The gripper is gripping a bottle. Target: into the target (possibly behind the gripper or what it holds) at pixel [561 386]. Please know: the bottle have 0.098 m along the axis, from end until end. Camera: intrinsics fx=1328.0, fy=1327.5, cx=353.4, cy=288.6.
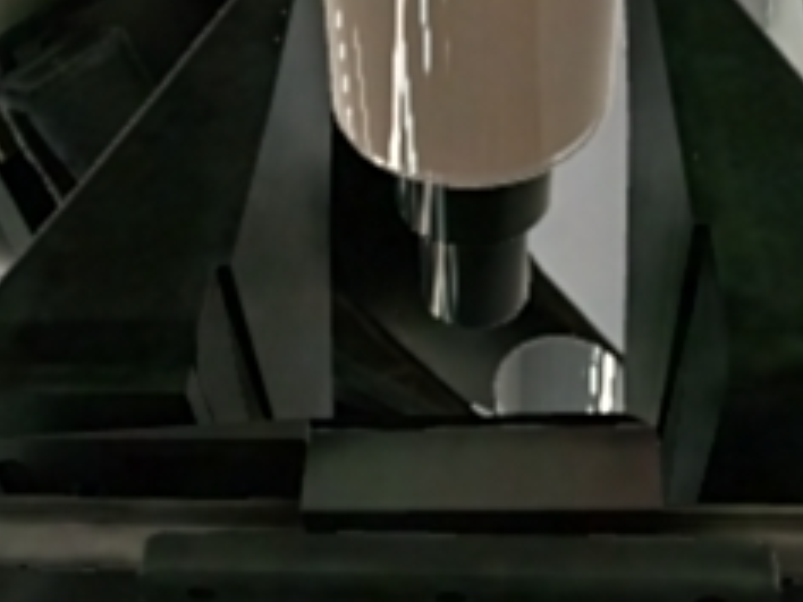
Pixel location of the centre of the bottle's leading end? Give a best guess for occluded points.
(474, 294)
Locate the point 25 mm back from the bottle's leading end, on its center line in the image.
(473, 172)
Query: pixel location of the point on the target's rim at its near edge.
(561, 437)
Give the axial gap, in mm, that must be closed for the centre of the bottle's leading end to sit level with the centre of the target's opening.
25 mm
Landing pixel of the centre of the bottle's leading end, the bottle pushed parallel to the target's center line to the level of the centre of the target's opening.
(474, 397)
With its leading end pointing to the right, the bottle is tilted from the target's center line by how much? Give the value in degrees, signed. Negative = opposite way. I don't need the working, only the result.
1
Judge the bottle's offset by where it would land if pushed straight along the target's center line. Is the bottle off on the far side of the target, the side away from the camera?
No
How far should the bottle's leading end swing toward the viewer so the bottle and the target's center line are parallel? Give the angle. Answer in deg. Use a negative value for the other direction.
-1
